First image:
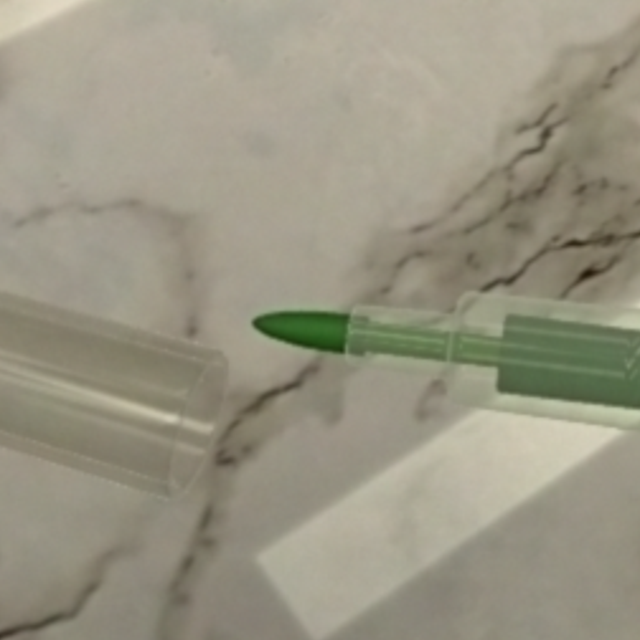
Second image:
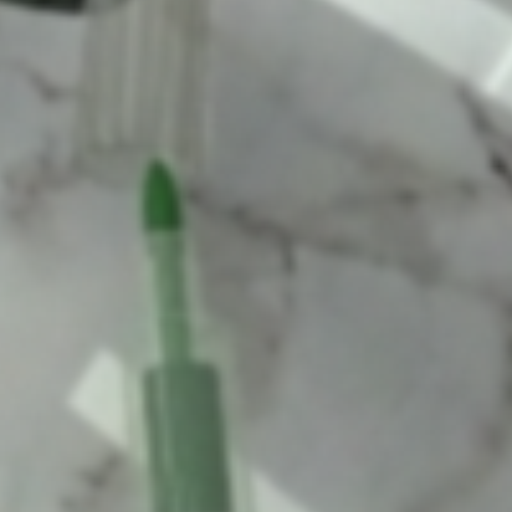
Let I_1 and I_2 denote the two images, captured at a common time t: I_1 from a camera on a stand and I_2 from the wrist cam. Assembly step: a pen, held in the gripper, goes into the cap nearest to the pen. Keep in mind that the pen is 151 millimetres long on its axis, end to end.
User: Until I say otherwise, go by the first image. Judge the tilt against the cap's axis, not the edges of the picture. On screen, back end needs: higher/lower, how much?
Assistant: Lower, 10°
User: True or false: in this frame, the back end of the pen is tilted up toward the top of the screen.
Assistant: True
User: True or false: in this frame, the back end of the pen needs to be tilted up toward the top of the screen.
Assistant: False
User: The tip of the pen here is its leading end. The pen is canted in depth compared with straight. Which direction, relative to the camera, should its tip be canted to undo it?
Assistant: Away from the camera
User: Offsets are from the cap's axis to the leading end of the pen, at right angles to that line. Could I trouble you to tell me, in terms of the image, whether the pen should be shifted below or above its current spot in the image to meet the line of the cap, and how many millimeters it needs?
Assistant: Below, 7.4 mm
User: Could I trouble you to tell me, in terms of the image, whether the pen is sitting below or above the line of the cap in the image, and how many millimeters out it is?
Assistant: Above, 7.4 mm
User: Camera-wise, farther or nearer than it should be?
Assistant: Nearer
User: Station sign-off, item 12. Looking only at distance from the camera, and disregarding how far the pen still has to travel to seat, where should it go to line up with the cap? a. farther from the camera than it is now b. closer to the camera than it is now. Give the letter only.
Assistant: a
